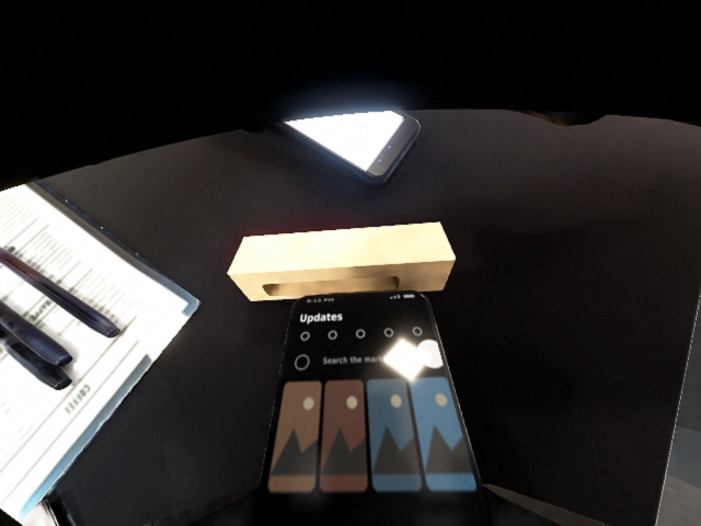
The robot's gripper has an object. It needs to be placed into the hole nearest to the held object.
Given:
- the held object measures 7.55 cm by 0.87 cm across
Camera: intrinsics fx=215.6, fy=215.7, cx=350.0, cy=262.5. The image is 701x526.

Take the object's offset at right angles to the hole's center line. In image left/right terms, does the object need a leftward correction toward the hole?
Yes

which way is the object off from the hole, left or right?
right
